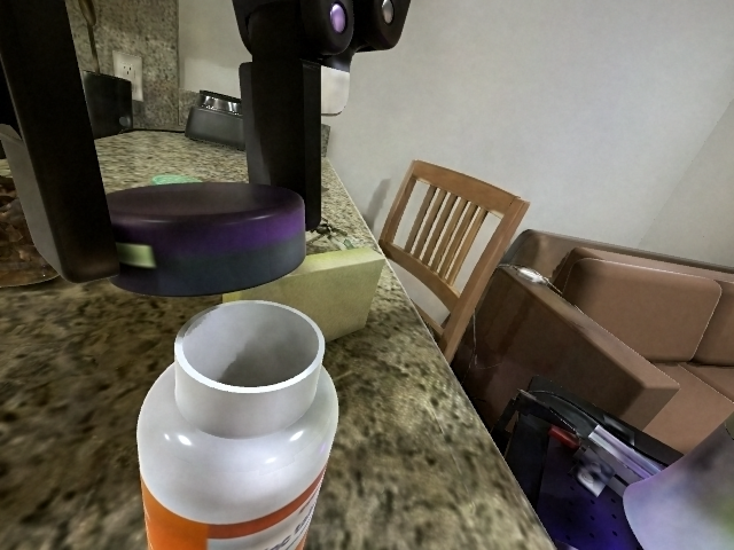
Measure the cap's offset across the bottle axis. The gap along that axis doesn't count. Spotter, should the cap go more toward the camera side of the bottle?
Yes
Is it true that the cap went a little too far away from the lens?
Yes
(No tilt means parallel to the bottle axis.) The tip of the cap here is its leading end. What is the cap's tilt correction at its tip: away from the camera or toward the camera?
The tip needs 5.5° away from the camera.
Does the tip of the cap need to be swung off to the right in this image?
No.
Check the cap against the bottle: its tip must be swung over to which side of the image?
Left
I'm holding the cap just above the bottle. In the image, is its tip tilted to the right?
Yes
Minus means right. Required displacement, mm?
-10 mm
